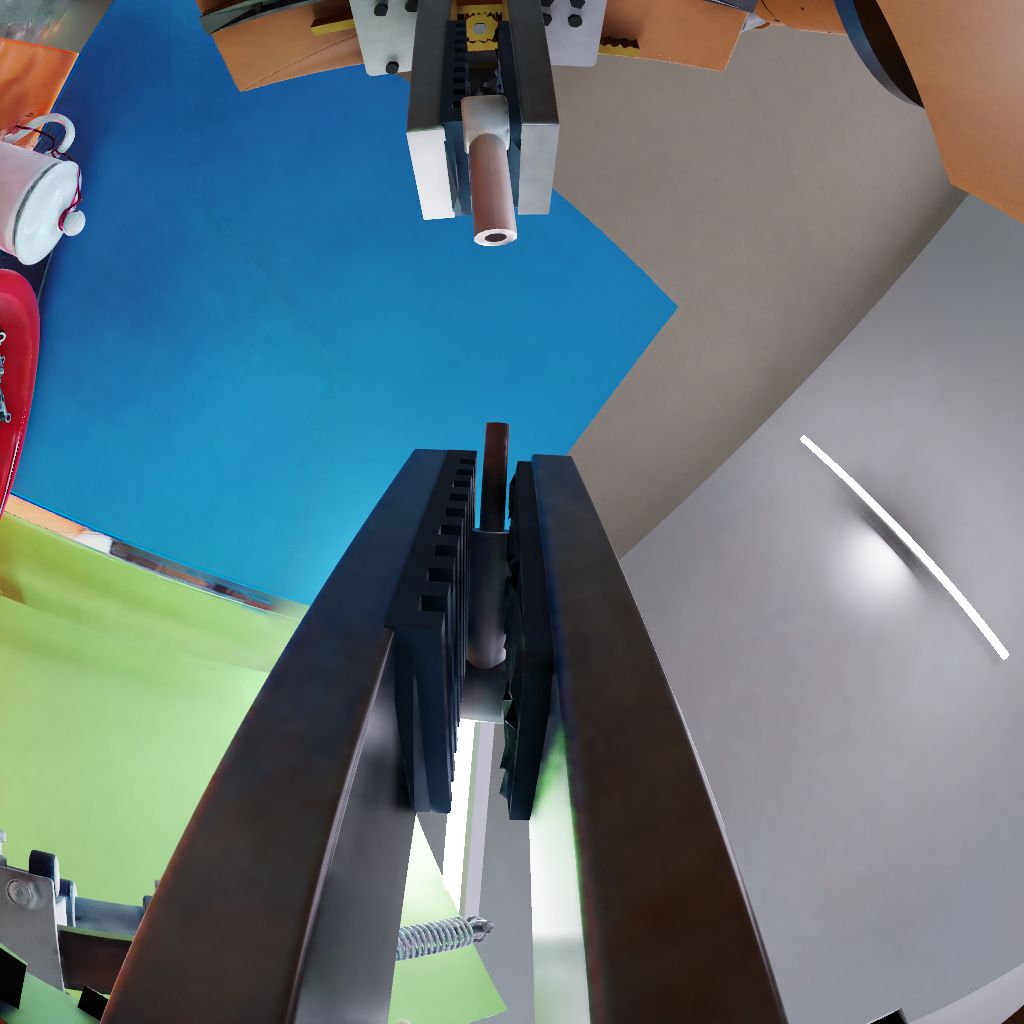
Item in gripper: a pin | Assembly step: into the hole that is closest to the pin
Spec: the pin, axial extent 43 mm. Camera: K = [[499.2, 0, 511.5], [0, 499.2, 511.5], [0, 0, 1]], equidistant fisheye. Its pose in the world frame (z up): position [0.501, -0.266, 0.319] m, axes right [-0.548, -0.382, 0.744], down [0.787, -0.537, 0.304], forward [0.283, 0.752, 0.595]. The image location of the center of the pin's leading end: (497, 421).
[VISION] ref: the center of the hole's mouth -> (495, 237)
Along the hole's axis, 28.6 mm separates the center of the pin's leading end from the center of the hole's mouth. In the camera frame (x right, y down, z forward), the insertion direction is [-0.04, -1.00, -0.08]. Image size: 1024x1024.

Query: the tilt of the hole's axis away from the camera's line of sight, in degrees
63°

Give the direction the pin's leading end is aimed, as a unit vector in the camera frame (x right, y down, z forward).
[0.06, -1.00, -0.07]

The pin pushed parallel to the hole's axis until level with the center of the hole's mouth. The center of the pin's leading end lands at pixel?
(489, 230)

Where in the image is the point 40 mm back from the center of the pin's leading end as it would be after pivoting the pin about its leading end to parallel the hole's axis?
(511, 699)

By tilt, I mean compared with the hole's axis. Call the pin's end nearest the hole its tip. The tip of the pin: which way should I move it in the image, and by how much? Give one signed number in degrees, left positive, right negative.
6°

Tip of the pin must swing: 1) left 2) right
1

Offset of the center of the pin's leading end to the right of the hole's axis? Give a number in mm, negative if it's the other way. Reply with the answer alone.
-0.8

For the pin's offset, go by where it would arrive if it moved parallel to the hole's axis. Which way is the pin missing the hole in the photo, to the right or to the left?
It's missing it to the left.

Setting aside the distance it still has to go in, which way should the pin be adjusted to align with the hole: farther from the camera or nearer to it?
Farther

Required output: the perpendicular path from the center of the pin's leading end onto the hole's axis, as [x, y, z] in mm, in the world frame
[0.0, 1.4, 1.8]

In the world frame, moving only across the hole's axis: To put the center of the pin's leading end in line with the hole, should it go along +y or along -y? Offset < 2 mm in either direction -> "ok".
ok

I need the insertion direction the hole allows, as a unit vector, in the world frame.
[-0.78, 0.49, -0.39]

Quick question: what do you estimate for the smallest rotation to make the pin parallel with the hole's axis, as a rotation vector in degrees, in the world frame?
[-2, -5, -3]
